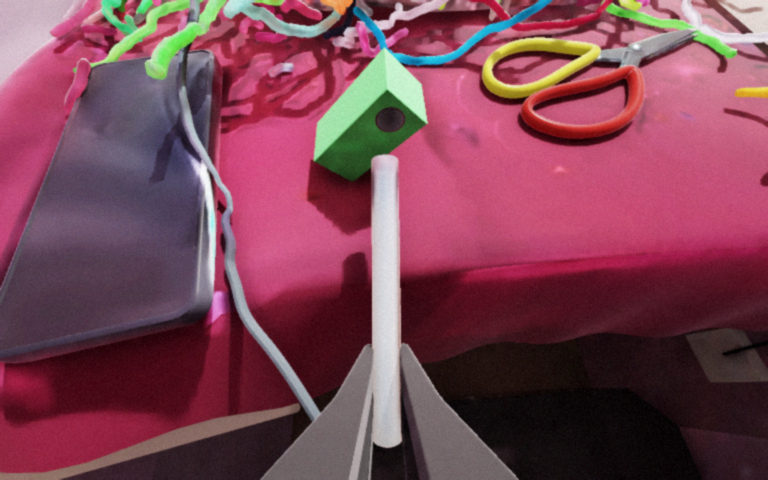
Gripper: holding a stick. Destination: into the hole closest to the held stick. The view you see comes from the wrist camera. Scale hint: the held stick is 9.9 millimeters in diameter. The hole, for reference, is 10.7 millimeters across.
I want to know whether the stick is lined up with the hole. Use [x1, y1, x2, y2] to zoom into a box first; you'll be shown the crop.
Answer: [310, 80, 480, 250]
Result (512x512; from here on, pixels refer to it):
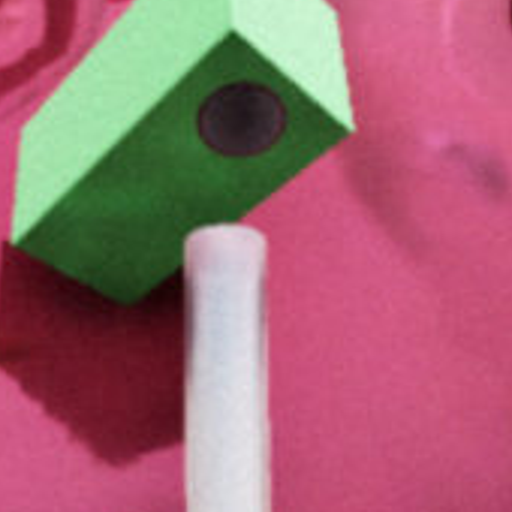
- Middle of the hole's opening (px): (241, 121)
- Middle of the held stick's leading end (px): (225, 241)
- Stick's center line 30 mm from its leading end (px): (227, 480)
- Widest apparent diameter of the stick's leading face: 80 px
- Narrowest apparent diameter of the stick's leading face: 32 px
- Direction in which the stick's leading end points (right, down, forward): [-0.01, -0.99, 0.12]
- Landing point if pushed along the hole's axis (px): (218, 122)
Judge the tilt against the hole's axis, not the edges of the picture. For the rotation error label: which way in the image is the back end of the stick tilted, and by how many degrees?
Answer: Left, 3.0°
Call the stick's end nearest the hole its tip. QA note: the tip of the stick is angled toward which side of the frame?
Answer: Right
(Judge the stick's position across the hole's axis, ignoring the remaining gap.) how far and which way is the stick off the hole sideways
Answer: 3 mm left
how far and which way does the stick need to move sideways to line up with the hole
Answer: 3 mm right
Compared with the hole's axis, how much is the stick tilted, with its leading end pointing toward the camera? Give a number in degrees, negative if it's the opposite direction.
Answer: 20.5
